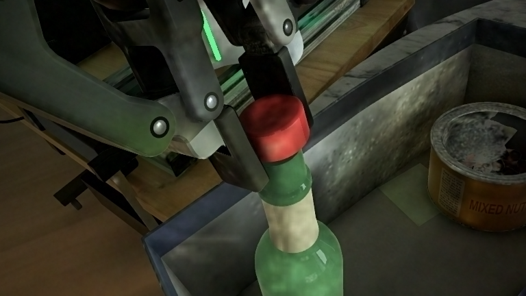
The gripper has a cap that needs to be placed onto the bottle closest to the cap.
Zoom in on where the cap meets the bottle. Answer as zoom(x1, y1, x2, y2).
zoom(220, 70, 330, 180)
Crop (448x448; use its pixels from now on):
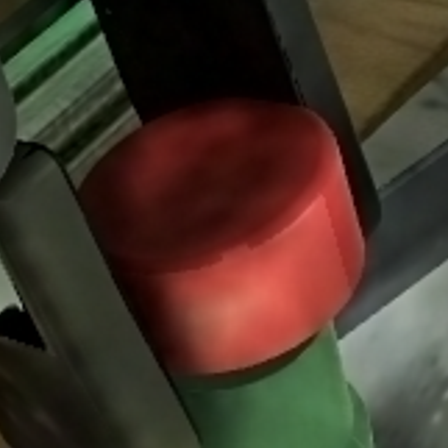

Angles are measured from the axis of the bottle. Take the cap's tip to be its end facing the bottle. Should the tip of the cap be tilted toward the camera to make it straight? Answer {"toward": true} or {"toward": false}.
{"toward": false}

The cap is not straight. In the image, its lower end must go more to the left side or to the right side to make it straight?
left

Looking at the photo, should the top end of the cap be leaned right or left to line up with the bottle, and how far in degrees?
Right, 4.1°
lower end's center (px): (234,279)
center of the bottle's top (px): (223,314)
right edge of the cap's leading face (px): (363,237)
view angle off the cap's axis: 51.6°
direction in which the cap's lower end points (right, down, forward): [0.29, 0.72, 0.63]

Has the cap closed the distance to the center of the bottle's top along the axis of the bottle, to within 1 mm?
no
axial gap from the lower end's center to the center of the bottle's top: 4.2 mm
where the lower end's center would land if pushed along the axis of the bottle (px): (242,310)
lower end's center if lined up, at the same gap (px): (214,283)
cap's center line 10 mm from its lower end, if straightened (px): (214,201)
